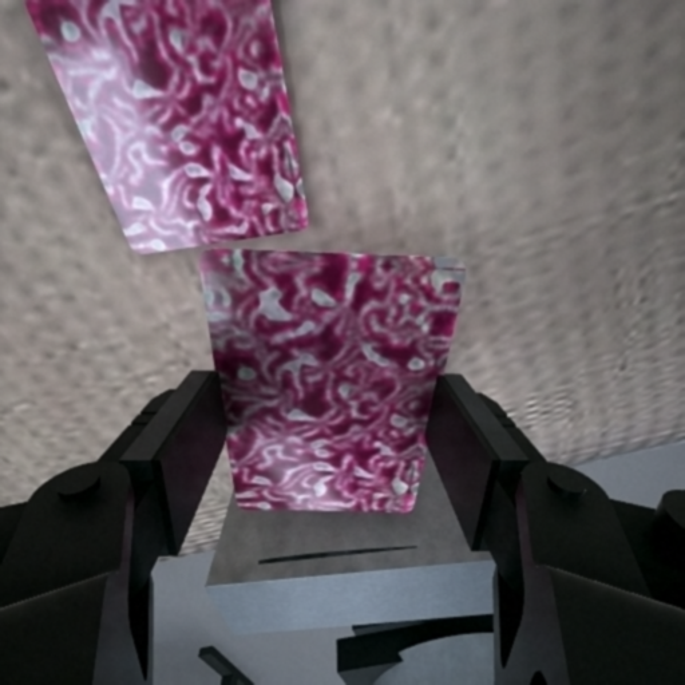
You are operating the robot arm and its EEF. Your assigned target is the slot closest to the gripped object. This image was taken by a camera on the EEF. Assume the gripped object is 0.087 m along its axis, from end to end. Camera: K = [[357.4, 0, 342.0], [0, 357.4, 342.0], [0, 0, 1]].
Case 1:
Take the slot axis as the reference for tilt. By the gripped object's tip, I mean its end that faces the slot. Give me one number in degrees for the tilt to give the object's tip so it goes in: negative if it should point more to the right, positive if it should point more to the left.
-10°
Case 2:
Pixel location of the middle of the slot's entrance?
(336,553)
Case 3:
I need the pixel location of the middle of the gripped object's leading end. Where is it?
(325,510)
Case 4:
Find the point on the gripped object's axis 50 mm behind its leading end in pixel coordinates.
(330,392)
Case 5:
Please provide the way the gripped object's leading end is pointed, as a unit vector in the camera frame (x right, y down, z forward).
[-0.05, 0.87, 0.50]
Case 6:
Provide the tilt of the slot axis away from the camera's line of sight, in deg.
31°
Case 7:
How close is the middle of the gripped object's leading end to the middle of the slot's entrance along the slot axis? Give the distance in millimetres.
24.9 mm
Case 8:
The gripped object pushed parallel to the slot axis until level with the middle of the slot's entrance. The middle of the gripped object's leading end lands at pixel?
(336,552)
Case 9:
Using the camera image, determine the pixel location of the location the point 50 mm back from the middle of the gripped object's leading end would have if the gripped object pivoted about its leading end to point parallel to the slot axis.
(295,393)
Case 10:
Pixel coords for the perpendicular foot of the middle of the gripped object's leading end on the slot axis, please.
(325,511)
